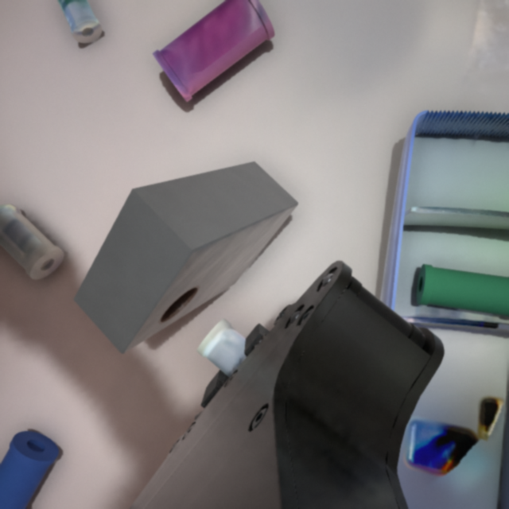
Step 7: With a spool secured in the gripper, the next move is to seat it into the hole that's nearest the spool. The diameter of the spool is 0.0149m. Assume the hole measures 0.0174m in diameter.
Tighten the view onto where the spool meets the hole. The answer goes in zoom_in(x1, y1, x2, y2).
zoom_in(120, 240, 260, 380)
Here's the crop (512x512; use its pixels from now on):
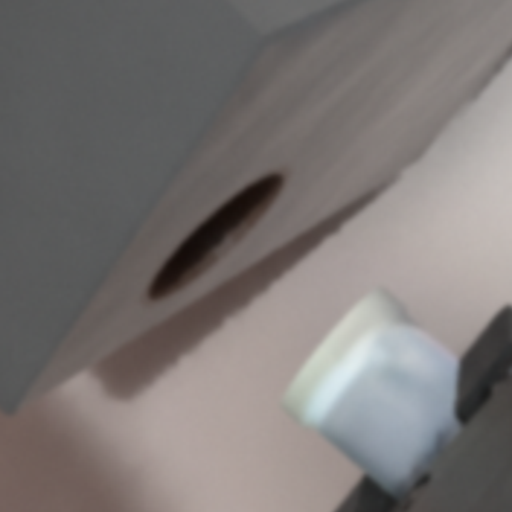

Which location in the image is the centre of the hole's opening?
[217, 236]

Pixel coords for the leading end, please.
[331, 347]

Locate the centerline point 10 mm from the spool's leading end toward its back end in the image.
[411, 414]

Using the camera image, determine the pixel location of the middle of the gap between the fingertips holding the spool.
[481, 476]

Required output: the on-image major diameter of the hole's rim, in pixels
181 px

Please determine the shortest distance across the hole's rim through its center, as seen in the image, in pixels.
38 px

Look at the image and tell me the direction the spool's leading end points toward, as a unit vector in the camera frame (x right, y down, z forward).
[-0.77, -0.61, 0.16]

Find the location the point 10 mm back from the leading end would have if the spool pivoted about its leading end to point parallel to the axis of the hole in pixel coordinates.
[403, 423]

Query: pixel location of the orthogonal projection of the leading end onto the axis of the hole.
[327, 353]

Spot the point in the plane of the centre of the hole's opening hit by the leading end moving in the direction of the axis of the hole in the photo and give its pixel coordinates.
[220, 229]

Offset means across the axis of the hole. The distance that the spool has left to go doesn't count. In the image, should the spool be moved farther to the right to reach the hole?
No

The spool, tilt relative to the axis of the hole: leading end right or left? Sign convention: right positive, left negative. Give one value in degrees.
-6

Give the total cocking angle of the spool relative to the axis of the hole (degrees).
6 degrees
